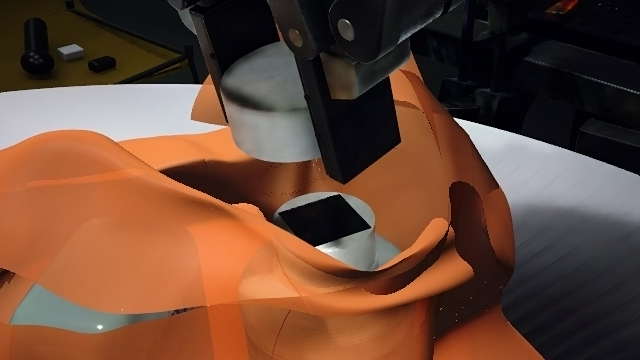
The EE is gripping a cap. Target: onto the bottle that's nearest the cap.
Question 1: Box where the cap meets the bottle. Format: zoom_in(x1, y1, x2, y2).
zoom_in(120, 20, 440, 340)
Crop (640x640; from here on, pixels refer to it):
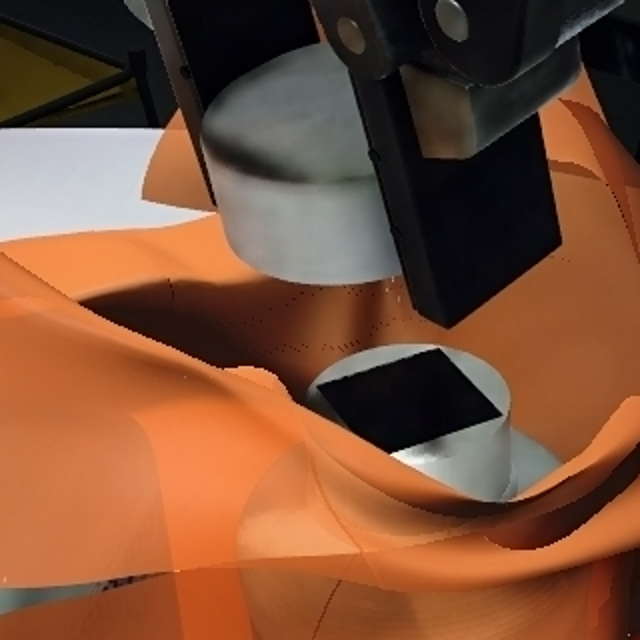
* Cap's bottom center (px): x=364, y=200
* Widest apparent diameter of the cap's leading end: 286 px
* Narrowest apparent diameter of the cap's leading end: 150 px
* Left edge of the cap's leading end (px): x=224, y=222
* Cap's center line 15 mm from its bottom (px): x=345, y=104
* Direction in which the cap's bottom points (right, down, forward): [0.15, 0.79, 0.59]
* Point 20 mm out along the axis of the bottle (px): x=399, y=285
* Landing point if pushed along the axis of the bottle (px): x=378, y=401
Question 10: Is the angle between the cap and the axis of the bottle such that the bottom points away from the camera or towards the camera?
Away
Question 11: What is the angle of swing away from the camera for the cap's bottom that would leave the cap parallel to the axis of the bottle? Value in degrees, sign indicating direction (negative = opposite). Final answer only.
-4
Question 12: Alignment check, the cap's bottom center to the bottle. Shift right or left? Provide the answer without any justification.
Right
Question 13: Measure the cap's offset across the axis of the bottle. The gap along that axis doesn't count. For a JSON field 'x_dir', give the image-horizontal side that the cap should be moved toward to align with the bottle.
right
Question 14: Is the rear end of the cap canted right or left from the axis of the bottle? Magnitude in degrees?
Left, 6 degrees
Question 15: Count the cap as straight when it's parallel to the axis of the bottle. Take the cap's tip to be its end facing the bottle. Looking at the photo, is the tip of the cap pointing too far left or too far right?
It's pointing too far right.
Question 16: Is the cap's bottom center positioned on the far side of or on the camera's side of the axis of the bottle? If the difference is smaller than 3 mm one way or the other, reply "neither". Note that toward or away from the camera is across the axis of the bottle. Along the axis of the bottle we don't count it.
neither
